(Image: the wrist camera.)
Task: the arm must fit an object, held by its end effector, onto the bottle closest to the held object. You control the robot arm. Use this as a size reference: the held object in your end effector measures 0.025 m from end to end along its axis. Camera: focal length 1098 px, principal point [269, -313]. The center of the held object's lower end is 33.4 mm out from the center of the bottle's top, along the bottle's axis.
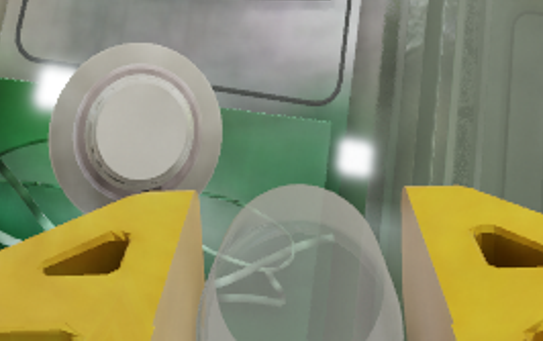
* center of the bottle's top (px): [141, 130]
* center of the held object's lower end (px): [299, 277]
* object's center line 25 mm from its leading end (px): [299, 335]
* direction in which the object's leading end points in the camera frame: [0.03, 0.33, 0.94]
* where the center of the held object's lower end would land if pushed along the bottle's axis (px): [263, 248]
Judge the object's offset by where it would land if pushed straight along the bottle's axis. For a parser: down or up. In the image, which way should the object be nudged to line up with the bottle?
up
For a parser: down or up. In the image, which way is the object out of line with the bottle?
down
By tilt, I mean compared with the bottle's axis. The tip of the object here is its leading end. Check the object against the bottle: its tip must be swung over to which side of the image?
Left
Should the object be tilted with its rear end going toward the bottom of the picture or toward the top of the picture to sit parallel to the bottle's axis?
up
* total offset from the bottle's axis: 2.07 cm
